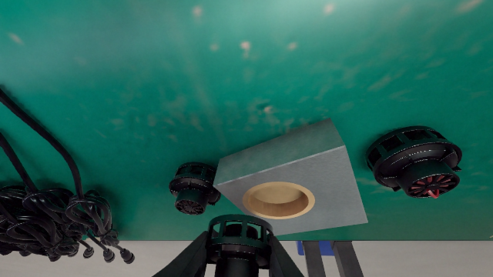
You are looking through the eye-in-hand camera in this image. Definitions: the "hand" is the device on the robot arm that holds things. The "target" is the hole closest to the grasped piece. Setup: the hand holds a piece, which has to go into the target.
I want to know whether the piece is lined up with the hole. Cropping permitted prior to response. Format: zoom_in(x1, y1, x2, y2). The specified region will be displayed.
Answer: zoom_in(110, 57, 330, 277)
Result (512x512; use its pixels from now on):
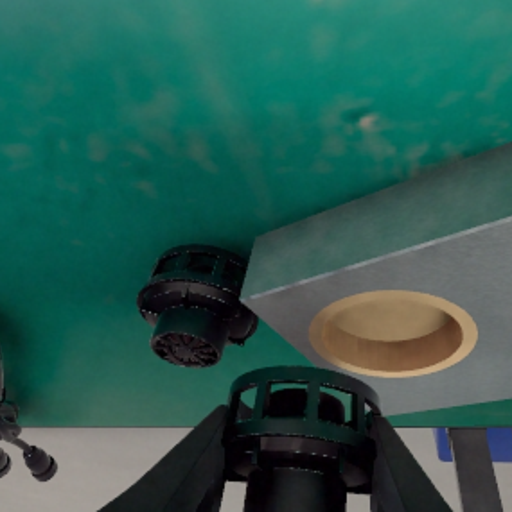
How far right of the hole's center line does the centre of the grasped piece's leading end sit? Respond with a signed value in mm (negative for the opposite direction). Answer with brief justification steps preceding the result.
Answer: Leading end at [304, 399], hole at [390, 339]
Gap along the axis ≈ 17.1 mm
Pushed straight in, it lands at [310, 337]
Its miss has a component of 80.1 px left
Scale that way ≈ 3.52 px/mm
Offset = 80.1 / 3.52 = 22.8 mm
Answer: -22.8
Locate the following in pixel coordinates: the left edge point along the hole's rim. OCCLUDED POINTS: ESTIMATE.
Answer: [321, 336]
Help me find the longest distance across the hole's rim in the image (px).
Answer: 141 px
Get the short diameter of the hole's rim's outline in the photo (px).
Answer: 72 px
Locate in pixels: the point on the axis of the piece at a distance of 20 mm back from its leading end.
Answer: [295, 496]
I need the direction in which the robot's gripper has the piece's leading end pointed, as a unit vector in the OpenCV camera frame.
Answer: [0.07, -0.66, 0.75]
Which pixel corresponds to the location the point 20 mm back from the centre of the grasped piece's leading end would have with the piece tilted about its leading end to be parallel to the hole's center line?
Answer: [296, 495]
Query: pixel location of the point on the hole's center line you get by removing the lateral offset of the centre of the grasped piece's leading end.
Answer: [395, 403]
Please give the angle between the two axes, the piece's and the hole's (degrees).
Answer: 1°
